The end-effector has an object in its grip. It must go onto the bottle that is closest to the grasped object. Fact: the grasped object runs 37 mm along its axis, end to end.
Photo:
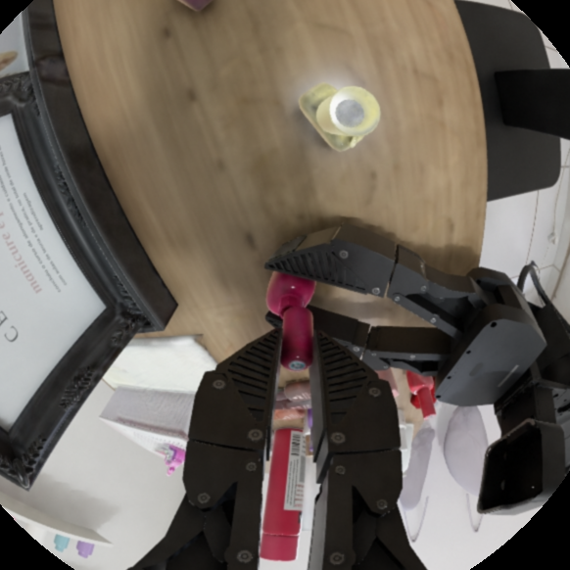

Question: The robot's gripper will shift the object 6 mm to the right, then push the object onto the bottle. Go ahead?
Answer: Not yet. That move goes the wrong way. Move the object 6 mm to the left. Then slide it straight on.
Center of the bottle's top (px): (288, 313)
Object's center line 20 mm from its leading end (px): (297, 341)
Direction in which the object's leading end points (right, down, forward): [0.10, -0.56, 0.82]
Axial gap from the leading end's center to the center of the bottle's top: 2 mm
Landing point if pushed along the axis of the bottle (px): (298, 314)
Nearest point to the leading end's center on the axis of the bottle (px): (288, 314)
